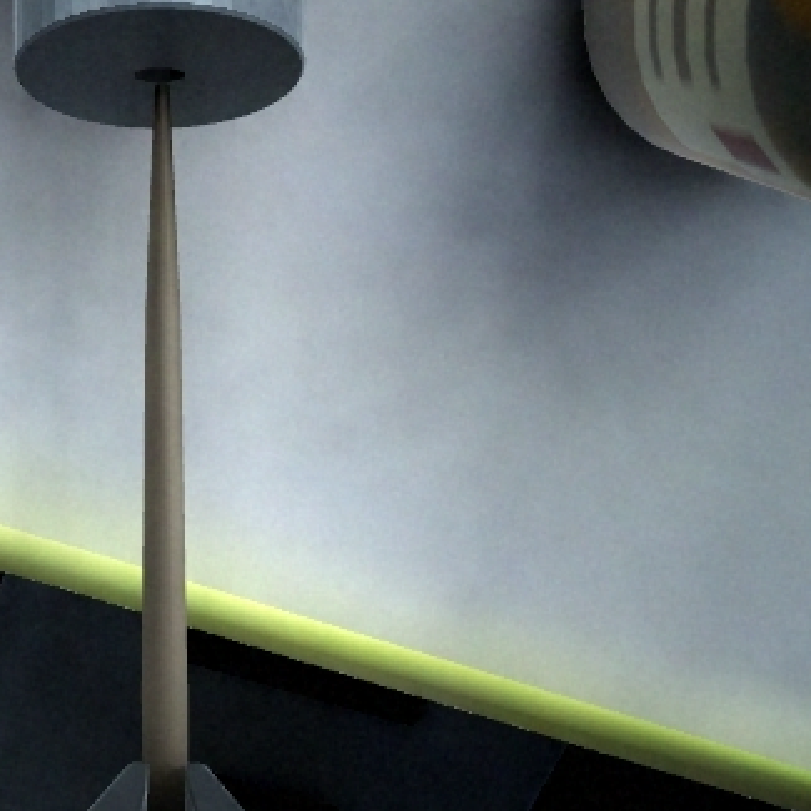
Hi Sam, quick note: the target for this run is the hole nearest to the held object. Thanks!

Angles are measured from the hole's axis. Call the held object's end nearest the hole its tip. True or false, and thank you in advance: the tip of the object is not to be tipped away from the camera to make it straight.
False
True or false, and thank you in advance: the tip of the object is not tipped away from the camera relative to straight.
True
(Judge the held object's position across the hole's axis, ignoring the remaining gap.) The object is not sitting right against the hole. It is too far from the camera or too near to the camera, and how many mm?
Too far from the camera, by 2.9 mm.
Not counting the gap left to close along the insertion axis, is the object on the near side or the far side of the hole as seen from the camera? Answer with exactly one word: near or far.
far
